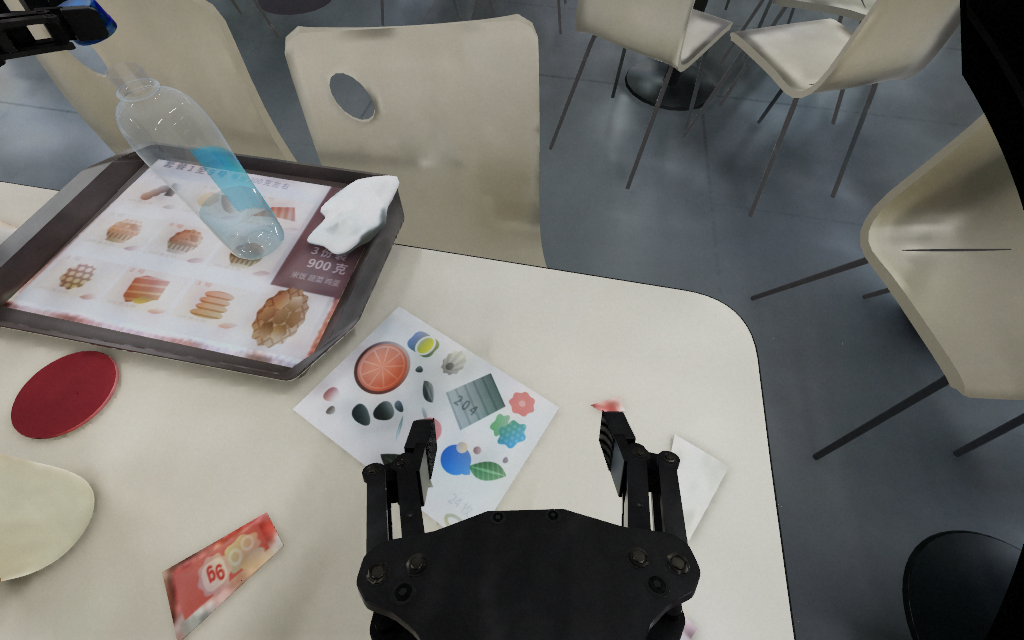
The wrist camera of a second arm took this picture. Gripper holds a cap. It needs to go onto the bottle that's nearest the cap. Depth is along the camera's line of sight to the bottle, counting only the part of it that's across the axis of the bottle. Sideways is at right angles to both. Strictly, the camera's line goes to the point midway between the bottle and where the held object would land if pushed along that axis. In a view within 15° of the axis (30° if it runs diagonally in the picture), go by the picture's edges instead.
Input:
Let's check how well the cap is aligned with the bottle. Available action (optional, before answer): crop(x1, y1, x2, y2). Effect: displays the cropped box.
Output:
crop(50, 10, 160, 120)
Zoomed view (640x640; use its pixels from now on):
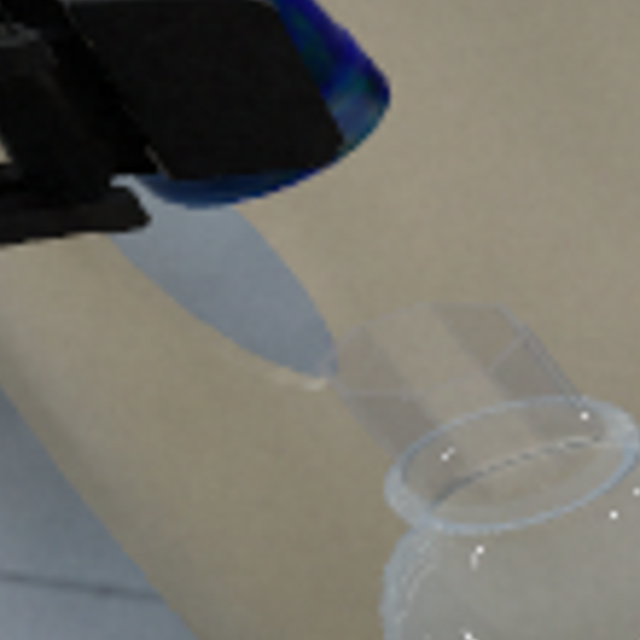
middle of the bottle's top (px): (424, 348)
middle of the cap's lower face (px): (270, 134)
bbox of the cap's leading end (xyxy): [145, 63, 393, 209]
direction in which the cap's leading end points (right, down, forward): [0.08, 0.43, 0.90]
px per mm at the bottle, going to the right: 8.3
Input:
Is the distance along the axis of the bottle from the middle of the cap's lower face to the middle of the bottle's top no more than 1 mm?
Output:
no
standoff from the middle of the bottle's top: 23.1 mm
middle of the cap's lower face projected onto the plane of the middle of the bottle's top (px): (420, 324)
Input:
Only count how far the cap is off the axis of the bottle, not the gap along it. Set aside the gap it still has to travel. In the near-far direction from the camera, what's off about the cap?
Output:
It's too far from the camera.
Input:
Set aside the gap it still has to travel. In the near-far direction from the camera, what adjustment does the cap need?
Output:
Move it nearer the camera.
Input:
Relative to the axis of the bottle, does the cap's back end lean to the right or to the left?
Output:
left
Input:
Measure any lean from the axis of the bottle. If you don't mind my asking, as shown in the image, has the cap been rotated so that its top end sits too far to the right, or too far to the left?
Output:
Its top end sits 7° too far to the left.
